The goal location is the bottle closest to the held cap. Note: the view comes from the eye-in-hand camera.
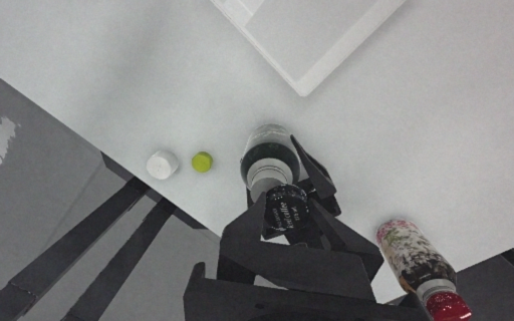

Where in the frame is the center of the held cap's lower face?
(285, 201)

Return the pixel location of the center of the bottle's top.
(269, 194)

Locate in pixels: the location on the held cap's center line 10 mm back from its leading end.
(285, 208)

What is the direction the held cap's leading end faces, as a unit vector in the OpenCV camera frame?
[0.06, -0.45, 0.89]

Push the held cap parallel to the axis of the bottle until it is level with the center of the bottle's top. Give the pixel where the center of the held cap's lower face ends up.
(285, 198)

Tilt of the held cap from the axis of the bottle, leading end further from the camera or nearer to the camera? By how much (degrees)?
2° nearer

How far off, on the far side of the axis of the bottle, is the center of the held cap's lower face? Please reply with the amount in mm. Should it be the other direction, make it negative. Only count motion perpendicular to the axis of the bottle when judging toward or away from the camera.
5

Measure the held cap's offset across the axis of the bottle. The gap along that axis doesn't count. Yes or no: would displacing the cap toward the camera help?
Yes

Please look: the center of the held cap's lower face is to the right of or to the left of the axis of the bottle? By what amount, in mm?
14 mm right

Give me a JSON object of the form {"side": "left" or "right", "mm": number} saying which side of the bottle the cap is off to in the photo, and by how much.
{"side": "right", "mm": 14}

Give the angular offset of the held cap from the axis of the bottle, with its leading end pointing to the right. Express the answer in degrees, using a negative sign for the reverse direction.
-1

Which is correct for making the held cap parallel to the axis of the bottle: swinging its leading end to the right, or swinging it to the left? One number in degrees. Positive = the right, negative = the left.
1
